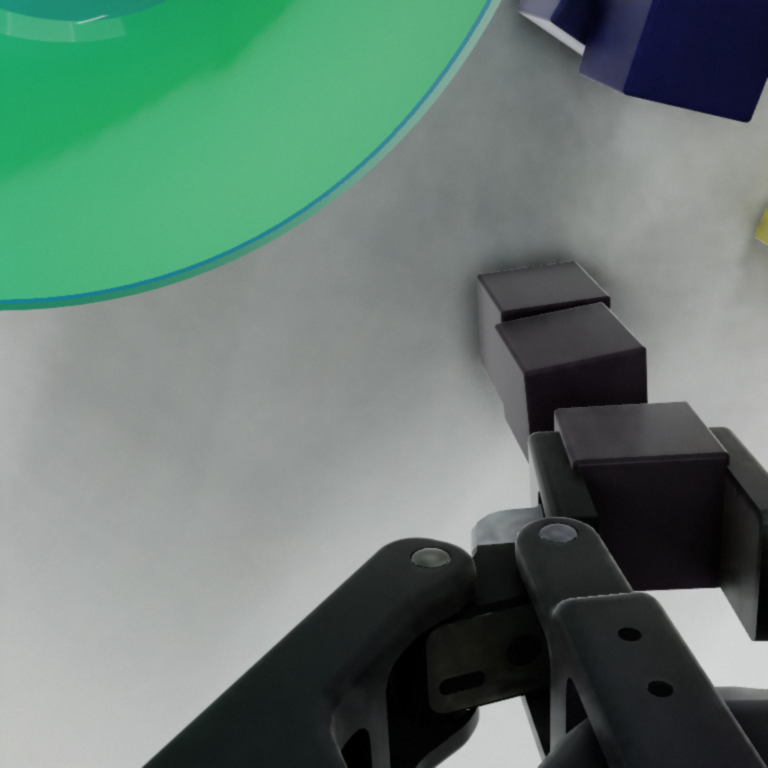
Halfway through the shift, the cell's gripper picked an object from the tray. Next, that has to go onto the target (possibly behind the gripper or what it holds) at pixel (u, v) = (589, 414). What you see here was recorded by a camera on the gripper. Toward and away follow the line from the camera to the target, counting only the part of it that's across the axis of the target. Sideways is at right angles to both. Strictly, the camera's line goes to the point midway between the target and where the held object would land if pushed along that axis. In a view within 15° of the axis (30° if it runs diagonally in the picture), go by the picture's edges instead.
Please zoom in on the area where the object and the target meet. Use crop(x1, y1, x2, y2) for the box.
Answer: crop(410, 290, 760, 640)
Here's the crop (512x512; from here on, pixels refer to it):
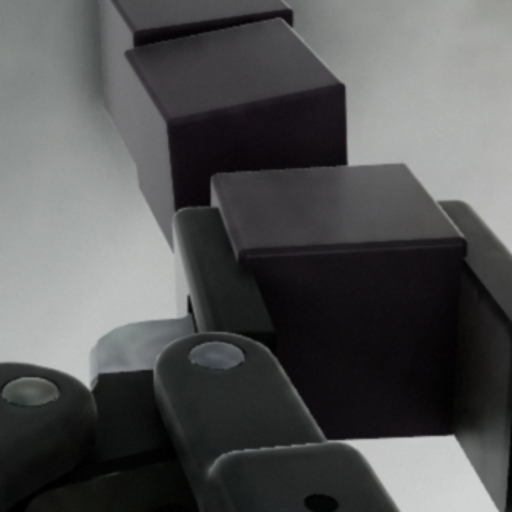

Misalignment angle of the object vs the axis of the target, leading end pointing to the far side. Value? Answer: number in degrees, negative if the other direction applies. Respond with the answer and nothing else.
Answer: +13

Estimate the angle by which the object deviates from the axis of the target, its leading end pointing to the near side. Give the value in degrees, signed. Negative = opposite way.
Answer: -13

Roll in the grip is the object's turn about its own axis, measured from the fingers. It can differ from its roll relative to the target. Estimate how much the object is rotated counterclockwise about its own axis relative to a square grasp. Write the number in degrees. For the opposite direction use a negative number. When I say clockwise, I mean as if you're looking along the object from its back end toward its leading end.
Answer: +1

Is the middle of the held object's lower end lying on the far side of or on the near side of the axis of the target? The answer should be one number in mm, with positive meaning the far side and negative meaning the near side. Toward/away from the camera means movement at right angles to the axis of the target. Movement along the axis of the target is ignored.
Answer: +4.0

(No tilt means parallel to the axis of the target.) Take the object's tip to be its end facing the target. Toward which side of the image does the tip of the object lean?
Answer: Right

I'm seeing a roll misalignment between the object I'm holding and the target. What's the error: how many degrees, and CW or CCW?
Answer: 5° CW

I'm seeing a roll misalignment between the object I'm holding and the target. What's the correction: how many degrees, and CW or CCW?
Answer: 5° CCW
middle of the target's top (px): (262, 182)
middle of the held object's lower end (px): (307, 255)
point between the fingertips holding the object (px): (314, 272)
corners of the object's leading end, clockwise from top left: (209, 171), (407, 160), (401, 336), (212, 345)
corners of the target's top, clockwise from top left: (166, 121), (349, 83), (352, 238), (181, 275)
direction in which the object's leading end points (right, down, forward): [0.05, -0.33, 0.94]
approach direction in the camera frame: [-0.13, -0.46, 0.88]
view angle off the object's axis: 27°
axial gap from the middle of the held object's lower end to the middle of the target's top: 13.7 mm
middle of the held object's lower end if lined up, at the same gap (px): (298, 232)
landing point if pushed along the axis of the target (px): (271, 204)
